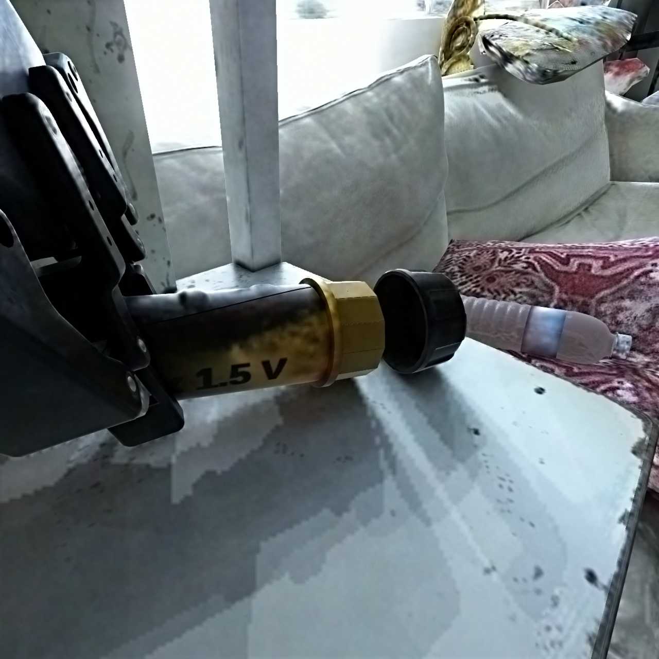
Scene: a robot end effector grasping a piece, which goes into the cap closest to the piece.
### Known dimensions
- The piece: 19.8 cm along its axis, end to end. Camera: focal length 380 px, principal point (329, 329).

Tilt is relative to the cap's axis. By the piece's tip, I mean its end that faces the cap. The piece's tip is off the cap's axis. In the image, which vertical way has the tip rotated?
Down
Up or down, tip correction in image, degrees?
Up 2°
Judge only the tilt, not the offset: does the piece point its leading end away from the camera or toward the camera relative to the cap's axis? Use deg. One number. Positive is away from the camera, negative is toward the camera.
2
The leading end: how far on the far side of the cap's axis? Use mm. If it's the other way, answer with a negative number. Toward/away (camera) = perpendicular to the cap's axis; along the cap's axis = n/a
3.2
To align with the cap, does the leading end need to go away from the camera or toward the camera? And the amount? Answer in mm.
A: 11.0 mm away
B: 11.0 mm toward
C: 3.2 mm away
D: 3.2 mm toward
D
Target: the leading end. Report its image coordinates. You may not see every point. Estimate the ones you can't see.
(359, 327)
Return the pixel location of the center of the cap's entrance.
(395, 322)
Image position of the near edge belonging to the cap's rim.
(425, 317)
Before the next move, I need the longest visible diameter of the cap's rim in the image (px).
96 px
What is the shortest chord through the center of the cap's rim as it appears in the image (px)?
53 px
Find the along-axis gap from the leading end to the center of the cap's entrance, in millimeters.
19.0 mm
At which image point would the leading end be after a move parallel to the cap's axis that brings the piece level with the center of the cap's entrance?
(392, 322)
